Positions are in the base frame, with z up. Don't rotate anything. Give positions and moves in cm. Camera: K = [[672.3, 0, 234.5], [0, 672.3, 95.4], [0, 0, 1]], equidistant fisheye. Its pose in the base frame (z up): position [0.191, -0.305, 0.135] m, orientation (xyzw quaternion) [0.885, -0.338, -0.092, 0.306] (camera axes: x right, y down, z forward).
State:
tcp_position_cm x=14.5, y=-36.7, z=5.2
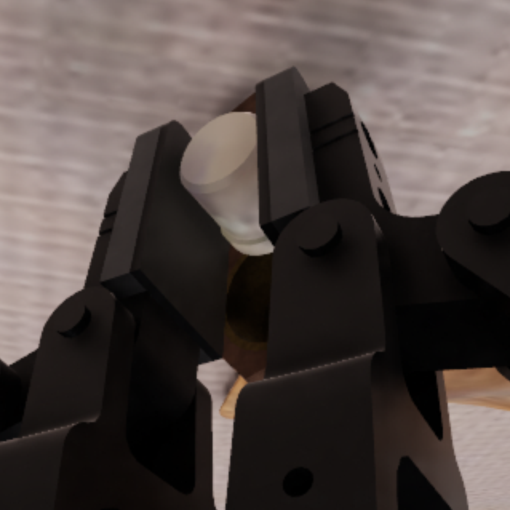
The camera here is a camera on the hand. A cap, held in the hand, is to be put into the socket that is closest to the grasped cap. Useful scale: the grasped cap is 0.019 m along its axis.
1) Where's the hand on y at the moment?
-36.7

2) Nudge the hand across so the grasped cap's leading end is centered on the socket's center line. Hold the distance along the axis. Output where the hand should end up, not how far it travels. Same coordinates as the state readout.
x=13.5, y=-36.7, z=5.7

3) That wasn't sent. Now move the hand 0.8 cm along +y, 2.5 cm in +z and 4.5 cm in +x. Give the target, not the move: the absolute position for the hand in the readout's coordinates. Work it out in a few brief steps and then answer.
Now at x=14.5, y=-36.7, z=5.2
Move by x=4.5, y=0.8, z=2.5
x: 14.5 + 4.5 = 19.0
y: -36.7 + 0.8 = -35.9
z: 5.2 + 2.5 = 7.7
So: x=19.0, y=-35.9, z=7.7
